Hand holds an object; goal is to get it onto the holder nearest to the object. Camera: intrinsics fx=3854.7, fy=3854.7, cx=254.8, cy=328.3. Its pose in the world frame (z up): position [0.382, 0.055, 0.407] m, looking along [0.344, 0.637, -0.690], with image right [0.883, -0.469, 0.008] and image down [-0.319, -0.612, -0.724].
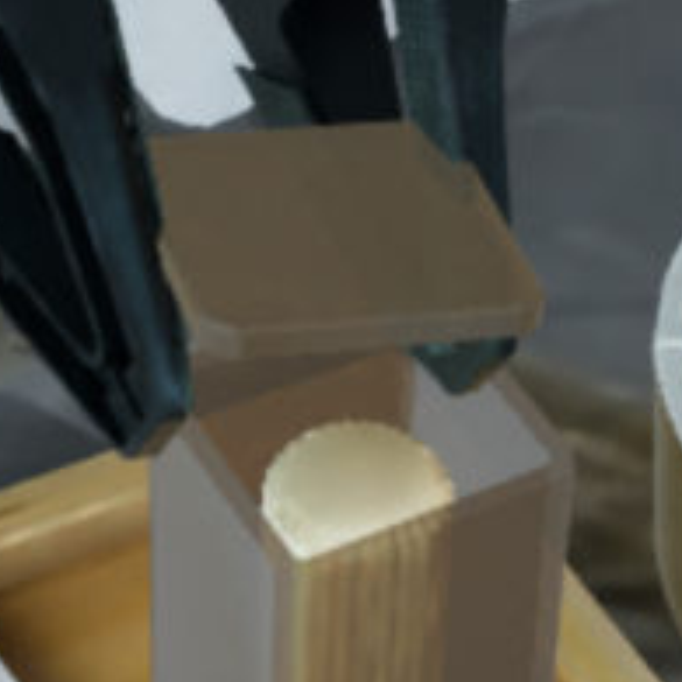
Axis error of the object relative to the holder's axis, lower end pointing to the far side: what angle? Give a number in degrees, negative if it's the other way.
-9
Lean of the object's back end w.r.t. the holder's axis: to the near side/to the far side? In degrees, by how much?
far side, 9°
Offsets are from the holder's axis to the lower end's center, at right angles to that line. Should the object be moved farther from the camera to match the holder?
Yes
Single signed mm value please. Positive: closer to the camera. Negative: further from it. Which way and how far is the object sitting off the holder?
2
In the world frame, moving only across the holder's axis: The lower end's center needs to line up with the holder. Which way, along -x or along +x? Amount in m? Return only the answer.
+x, 0.004 m
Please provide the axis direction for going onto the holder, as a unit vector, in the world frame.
[0.00, 0.00, -1.00]
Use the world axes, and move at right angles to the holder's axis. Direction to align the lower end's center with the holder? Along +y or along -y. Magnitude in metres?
0.000 m
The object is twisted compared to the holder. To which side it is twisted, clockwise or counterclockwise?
Clockwise
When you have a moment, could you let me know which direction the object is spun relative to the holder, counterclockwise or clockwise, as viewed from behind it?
Clockwise
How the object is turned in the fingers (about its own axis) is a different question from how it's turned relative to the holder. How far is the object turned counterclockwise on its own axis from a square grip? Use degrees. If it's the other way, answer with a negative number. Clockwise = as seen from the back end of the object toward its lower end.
-12
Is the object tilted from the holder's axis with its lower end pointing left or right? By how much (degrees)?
left, 5°
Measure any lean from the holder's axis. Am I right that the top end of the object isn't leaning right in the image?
No
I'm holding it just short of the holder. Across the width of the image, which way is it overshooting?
To the left.
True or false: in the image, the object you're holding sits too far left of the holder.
True
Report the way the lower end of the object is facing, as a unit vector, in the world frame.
[-0.15, -0.08, -0.98]
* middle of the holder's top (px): (358, 419)
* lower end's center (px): (329, 247)
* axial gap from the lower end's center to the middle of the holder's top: 0.029 m
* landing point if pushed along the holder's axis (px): (324, 430)
